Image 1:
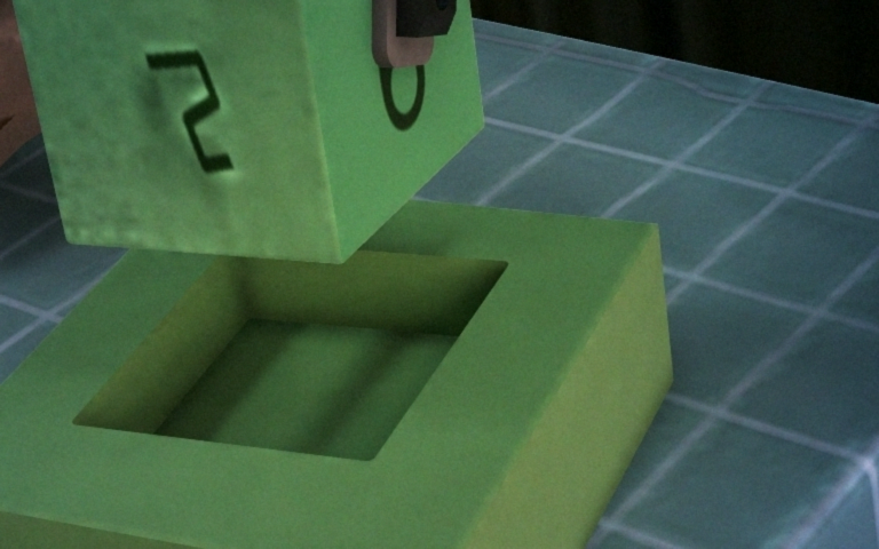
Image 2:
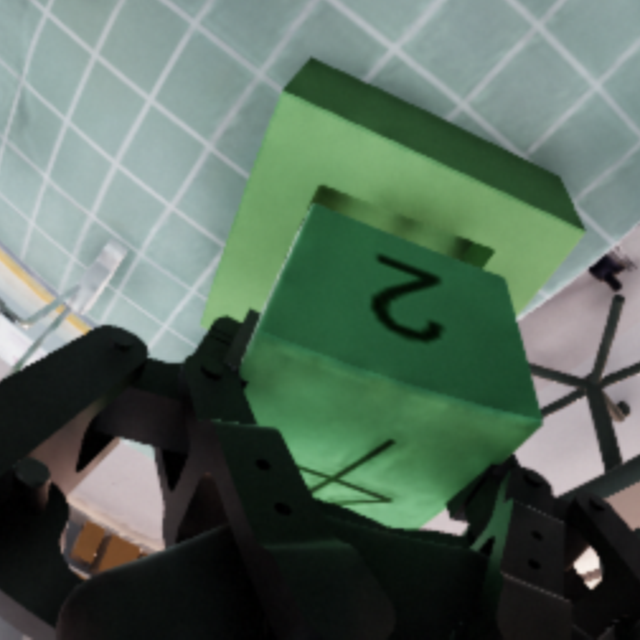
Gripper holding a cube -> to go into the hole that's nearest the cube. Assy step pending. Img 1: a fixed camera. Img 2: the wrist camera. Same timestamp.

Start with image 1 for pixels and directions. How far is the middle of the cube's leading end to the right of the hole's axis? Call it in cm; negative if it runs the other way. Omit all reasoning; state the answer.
0.41

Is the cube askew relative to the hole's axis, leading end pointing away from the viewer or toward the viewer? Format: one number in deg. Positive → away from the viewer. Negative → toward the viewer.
-6

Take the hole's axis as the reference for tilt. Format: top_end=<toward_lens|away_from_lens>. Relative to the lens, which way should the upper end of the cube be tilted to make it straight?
top_end=toward_lens

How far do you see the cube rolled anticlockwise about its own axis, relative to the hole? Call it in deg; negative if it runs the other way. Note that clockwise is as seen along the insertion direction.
-1

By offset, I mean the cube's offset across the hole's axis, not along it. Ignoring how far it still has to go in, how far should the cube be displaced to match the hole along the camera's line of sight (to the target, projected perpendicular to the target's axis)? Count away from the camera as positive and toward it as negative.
-12.9 mm

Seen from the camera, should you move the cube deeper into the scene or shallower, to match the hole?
Shallower
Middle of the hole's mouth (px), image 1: (297, 340)
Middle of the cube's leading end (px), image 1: (282, 185)
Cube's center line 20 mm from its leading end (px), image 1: (268, 102)
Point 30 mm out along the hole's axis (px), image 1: (273, 228)
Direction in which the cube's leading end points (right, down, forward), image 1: [0.12, 0.89, 0.44]
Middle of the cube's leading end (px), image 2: (365, 318)
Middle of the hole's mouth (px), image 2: (369, 286)
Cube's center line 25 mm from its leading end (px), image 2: (358, 368)
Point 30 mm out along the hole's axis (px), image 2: (361, 338)
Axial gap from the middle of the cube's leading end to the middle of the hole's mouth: 3.30 cm
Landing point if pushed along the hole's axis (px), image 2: (374, 261)
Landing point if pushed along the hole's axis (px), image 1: (308, 306)

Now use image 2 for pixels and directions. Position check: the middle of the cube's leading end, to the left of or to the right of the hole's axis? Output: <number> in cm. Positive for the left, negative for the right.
-0.05
